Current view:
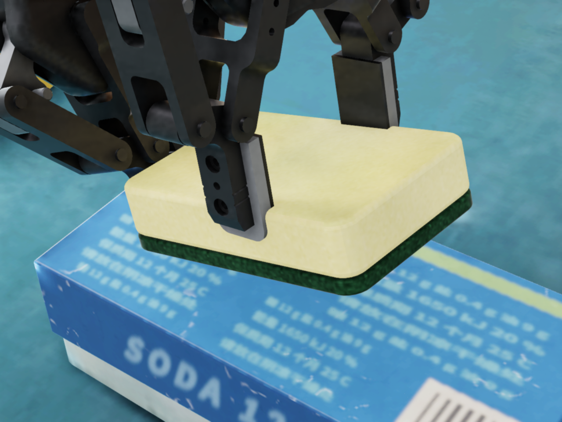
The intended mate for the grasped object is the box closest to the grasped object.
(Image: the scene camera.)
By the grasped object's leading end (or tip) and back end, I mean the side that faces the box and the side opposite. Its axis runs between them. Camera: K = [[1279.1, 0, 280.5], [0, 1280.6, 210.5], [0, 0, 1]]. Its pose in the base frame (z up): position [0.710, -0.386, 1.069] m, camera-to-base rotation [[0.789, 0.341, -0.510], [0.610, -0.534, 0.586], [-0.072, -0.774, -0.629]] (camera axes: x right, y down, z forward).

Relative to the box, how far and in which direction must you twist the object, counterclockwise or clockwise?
Twist it 2° counterclockwise.
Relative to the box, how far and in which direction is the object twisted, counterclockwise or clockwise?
It's twisted 2° clockwise.
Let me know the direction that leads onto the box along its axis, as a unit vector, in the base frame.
[0.00, 0.00, -1.00]
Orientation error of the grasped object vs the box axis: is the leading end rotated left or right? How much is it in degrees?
right, 8°
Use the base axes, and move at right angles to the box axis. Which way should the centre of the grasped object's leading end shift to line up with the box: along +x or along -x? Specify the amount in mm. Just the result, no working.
0 mm
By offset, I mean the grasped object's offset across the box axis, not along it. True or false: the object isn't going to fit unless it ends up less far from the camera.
False
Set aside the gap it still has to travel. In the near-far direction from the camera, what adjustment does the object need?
Move it farther from the camera.
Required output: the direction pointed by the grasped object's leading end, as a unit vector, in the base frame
[0.26, -0.10, -0.96]
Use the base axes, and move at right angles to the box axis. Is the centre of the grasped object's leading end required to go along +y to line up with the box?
yes
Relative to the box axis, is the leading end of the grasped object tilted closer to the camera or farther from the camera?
closer
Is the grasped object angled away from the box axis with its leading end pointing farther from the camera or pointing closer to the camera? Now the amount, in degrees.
closer, 14°
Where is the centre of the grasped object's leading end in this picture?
[302, 225]
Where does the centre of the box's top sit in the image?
[318, 291]
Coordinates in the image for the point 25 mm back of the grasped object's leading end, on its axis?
[287, 164]
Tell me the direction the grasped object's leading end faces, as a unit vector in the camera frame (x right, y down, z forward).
[0.22, 0.89, 0.41]
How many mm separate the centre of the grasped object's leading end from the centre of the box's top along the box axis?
38 mm
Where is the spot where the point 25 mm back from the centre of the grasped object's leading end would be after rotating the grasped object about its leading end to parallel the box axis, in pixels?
[297, 171]
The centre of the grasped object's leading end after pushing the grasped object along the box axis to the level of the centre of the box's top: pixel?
[308, 301]
